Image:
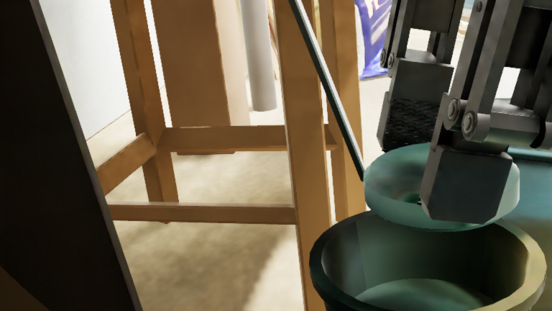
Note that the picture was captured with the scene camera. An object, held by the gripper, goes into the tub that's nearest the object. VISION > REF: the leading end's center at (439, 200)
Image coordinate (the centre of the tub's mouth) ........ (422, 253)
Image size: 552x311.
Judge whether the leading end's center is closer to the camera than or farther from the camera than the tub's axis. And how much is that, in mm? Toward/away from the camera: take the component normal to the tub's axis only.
Closer, 3.4 mm
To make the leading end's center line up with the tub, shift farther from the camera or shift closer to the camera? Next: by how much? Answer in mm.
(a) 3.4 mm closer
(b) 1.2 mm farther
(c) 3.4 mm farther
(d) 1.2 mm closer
c
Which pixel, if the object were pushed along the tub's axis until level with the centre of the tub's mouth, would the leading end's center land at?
(440, 259)
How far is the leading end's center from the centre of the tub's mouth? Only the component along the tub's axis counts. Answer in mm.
20.2 mm
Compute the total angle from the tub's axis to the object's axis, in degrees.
1°
